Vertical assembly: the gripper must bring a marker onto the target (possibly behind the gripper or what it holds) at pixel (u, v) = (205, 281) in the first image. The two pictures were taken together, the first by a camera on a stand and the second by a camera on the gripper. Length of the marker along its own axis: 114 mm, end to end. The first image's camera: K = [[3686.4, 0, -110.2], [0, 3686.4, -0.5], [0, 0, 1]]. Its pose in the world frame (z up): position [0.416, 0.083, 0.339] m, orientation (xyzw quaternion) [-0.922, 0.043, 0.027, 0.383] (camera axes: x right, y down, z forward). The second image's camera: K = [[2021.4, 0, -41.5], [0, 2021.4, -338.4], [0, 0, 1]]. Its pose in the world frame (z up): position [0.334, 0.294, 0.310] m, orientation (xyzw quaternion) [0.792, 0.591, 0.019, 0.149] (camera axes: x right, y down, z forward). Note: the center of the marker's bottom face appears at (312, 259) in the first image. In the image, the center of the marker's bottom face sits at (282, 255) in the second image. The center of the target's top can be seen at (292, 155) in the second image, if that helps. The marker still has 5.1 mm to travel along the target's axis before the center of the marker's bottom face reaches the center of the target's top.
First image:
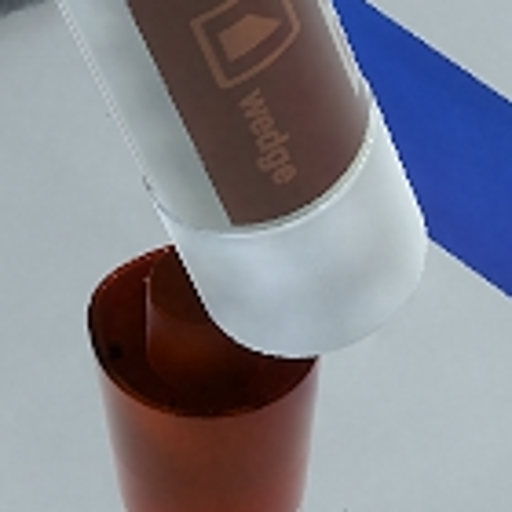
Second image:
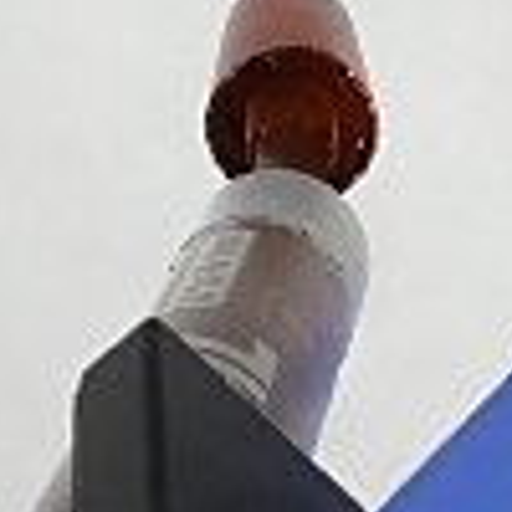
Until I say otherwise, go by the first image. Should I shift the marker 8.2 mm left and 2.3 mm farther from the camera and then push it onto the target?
Not yet. Tilt the marker's rear end 14° right and 6° farther from the camera, pivoting on its leading end. Then make that move, and guide it straight on.
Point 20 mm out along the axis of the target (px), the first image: (199, 104)
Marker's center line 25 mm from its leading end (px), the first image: (225, 65)
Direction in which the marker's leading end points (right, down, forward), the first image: [0.33, 0.60, 0.73]
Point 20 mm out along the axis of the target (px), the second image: (294, 261)
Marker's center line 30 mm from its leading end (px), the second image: (235, 361)
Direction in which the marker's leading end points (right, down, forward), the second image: [0.29, -0.03, 0.96]
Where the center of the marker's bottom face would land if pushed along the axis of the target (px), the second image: (281, 228)
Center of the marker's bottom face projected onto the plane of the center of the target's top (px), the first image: (312, 302)
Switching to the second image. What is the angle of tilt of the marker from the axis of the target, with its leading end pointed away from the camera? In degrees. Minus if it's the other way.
14
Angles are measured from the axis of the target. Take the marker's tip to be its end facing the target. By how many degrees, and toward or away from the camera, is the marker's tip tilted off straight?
14 degrees, away from the camera.
